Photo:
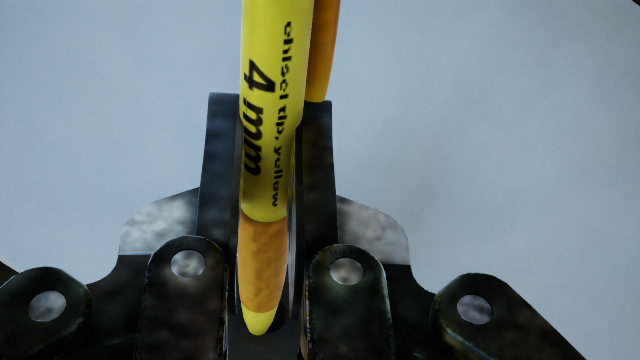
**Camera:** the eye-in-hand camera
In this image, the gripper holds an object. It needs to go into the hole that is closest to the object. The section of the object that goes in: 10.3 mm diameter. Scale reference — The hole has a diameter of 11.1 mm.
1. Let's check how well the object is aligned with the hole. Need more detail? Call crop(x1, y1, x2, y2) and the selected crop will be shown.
crop(180, 210, 330, 360)
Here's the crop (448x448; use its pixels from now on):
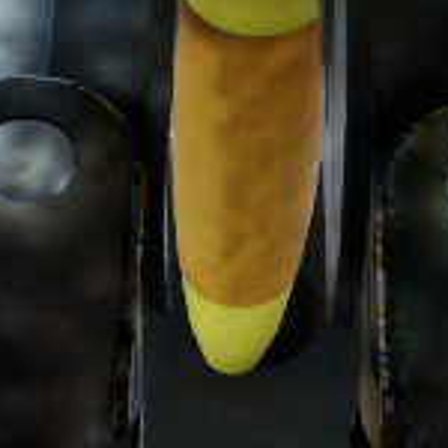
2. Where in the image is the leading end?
[232, 350]
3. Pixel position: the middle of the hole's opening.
[258, 311]
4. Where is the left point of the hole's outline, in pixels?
[194, 308]
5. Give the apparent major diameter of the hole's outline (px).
127 px
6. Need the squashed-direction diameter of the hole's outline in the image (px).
109 px
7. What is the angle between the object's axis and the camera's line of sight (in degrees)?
31°
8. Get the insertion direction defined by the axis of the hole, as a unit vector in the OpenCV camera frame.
[-0.09, 0.66, 0.75]
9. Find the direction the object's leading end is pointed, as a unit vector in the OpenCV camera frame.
[-0.09, 0.67, 0.74]
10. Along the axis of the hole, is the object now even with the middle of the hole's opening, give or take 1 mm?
yes
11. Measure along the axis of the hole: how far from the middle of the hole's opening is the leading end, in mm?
1 mm
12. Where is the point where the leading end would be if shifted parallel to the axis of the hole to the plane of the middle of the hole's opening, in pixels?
[232, 355]
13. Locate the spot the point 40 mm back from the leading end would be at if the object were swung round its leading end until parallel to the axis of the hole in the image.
[247, 70]
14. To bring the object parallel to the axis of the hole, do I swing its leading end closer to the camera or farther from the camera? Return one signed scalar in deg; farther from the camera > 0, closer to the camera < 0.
1
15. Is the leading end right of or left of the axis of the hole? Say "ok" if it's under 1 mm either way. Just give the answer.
left
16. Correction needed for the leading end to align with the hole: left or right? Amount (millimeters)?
right, 2 mm
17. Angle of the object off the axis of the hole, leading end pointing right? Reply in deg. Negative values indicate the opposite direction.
0
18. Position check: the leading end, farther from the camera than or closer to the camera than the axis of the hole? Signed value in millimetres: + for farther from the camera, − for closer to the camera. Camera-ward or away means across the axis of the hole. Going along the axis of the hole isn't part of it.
-5
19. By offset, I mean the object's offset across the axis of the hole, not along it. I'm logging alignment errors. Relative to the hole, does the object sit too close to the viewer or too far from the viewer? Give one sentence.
It sits too close to the viewer.
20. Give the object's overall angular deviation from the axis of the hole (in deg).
1°
